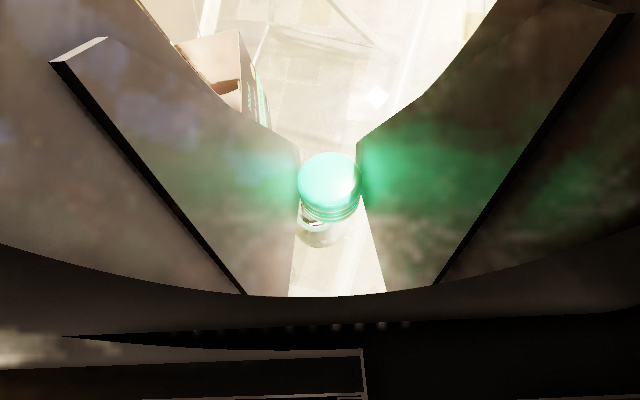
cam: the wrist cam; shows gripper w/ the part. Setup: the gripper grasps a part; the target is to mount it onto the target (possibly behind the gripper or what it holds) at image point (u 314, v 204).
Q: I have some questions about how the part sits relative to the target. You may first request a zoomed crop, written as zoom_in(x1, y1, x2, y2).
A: zoom_in(280, 120, 400, 240)
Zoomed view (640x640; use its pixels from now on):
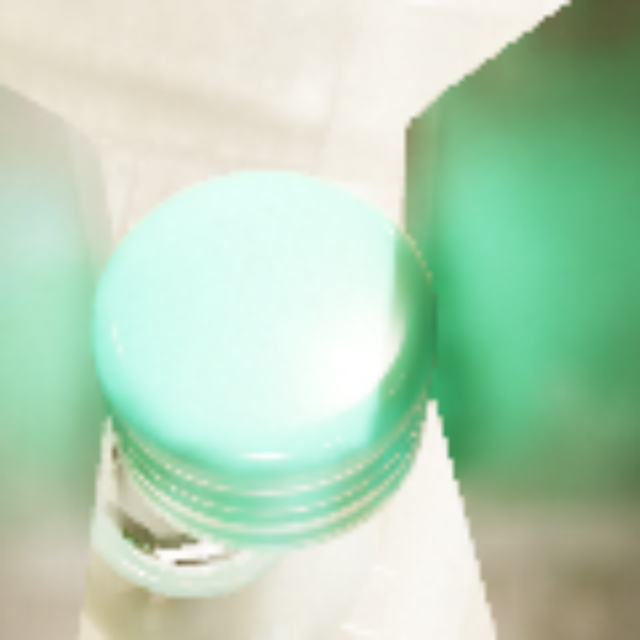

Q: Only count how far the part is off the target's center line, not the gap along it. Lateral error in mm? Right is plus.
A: 8 mm

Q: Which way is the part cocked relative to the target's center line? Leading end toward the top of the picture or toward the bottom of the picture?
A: down

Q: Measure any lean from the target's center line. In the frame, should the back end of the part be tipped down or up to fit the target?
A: down
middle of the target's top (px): (182, 449)
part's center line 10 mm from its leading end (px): (265, 347)
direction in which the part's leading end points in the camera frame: [0.06, 0.44, 0.90]

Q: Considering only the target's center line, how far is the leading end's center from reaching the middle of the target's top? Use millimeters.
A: Unclear when looking along the axis: about 8 to 21 mm. A look from the side would settle it.
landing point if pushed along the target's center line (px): (269, 441)
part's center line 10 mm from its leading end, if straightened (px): (267, 383)
